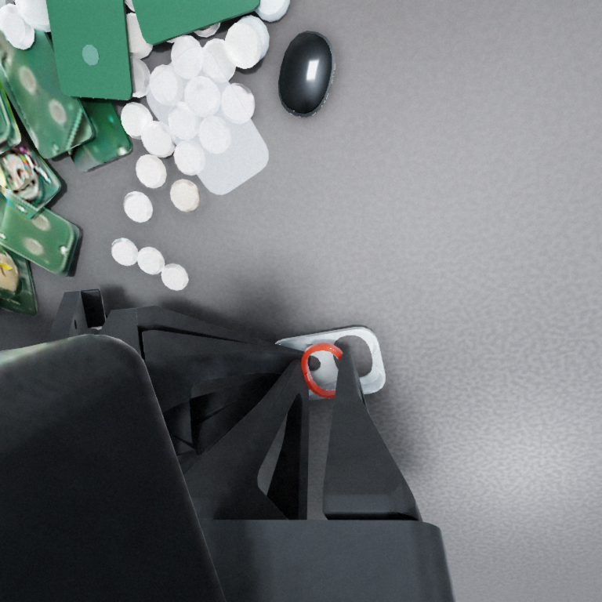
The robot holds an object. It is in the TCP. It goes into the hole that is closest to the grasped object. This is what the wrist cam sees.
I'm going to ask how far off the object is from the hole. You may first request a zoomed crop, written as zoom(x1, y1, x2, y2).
zoom(230, 210, 440, 420)
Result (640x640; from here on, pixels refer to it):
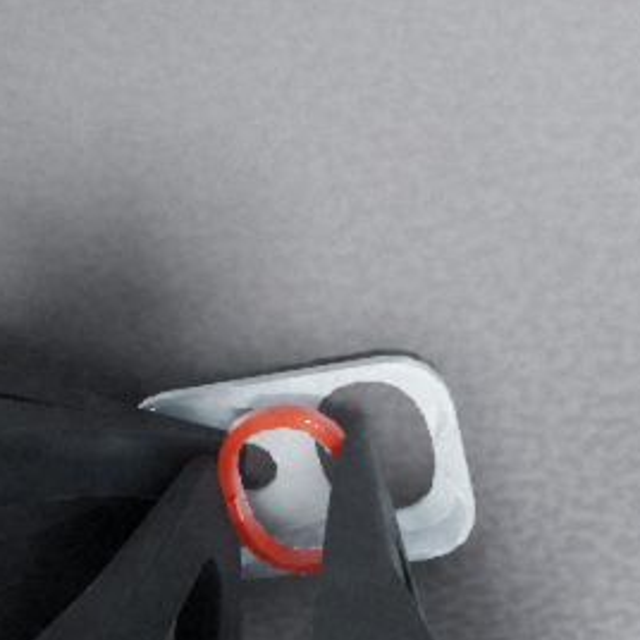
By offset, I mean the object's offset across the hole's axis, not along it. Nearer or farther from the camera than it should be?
nearer
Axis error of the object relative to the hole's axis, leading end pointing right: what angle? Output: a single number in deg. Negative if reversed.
3
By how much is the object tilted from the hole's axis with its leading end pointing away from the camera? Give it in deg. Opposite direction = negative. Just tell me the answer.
1
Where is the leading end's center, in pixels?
(295, 483)
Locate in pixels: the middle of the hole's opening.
(296, 478)
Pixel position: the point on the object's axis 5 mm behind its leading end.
(290, 502)
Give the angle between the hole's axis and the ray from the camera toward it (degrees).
34
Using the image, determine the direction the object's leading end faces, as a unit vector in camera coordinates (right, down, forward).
[0.21, -0.36, 0.91]
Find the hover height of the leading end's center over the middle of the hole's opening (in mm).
4.7
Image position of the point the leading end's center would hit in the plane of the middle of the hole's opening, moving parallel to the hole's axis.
(298, 467)
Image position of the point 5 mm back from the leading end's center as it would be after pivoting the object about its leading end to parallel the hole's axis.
(292, 502)
